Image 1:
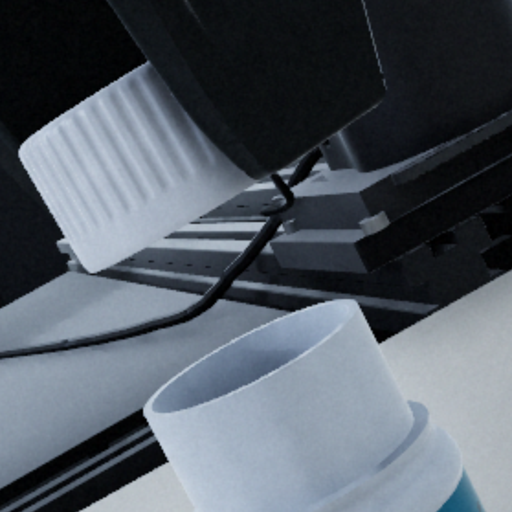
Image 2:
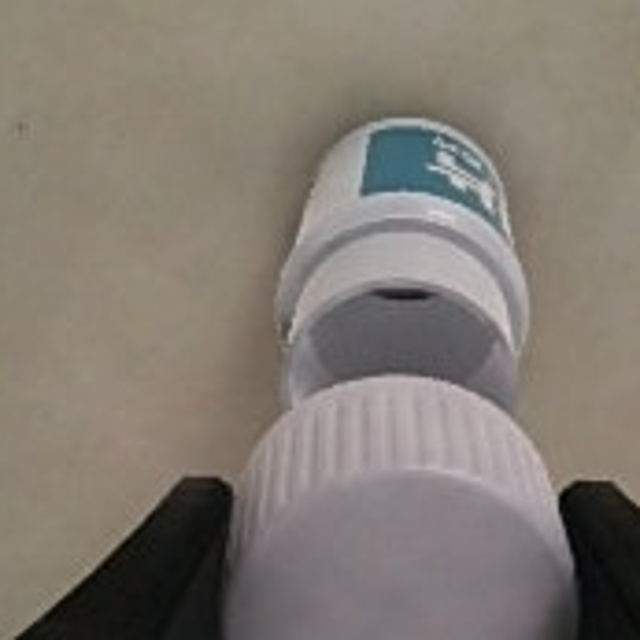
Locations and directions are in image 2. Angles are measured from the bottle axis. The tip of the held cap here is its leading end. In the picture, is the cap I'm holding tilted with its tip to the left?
Yes
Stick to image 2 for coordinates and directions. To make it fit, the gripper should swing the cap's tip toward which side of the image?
Right
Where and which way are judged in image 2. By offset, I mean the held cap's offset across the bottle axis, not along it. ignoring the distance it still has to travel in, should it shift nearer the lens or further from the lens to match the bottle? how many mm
nearer the lens, 5.2 mm
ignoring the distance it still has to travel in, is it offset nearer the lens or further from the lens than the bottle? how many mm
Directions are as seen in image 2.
further from the lens, 5.2 mm
